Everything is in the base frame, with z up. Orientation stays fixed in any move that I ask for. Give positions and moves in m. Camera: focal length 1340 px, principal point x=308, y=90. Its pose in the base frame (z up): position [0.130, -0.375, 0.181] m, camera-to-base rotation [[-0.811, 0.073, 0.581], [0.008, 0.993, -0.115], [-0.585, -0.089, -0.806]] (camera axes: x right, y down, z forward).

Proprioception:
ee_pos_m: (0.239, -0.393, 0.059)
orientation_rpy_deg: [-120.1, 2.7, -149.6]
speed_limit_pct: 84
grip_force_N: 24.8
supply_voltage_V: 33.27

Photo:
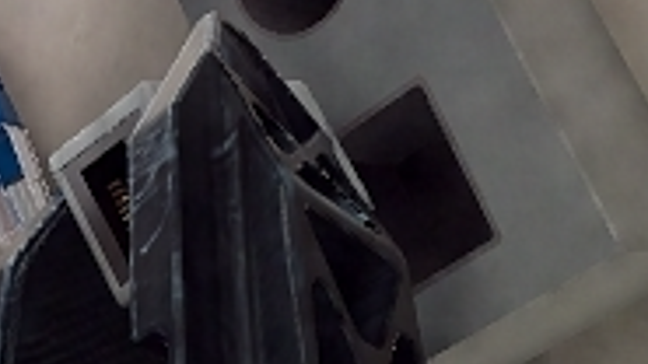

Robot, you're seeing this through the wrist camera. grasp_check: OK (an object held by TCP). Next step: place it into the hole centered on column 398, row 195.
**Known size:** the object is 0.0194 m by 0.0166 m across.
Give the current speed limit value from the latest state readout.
84%
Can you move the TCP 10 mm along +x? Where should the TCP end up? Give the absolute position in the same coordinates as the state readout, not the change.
(0.249, -0.393, 0.059)
